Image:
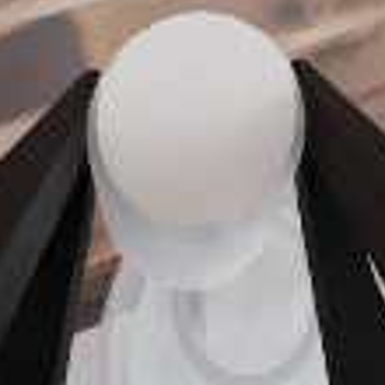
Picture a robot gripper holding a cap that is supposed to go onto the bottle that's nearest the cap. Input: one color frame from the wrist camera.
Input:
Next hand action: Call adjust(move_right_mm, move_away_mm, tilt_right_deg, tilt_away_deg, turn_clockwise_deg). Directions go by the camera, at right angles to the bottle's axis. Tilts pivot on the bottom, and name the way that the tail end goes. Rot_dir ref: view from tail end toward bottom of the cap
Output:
adjust(10.1, -0.3, -4, 11, 0)
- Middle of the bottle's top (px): [245, 230]
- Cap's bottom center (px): [193, 170]
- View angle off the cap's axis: 18°
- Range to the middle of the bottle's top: 14.6 cm
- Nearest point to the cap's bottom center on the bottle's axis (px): [245, 169]
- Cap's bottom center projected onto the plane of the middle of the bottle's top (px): [199, 231]
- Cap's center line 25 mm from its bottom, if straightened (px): [186, 89]
